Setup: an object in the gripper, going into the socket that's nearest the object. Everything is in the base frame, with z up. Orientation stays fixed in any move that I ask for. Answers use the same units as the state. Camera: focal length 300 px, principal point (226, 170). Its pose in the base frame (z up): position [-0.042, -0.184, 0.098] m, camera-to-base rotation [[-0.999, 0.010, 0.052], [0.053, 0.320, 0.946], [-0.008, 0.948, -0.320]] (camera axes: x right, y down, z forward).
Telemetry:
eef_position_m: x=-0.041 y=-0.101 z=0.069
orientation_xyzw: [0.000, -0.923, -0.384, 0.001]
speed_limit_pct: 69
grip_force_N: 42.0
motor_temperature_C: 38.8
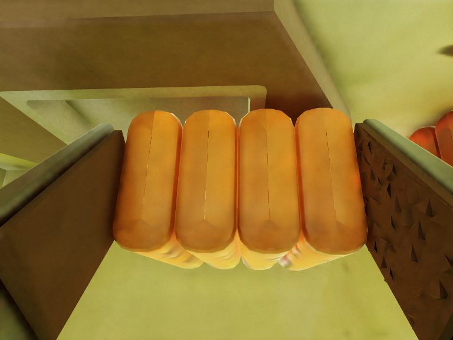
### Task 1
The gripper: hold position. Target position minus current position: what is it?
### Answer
x=0.000 y=0.000 z=0.000

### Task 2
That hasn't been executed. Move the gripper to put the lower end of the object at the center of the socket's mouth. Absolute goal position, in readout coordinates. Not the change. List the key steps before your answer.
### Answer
Now at x=-0.041 y=-0.101 z=0.069
Move by x=0.031 y=0.004 z=-0.006
x: -0.041 + 0.031 = -0.010
y: -0.101 + 0.004 = -0.097
z: 0.069 - 0.006 = 0.063
Answer: x=-0.010 y=-0.097 z=0.063
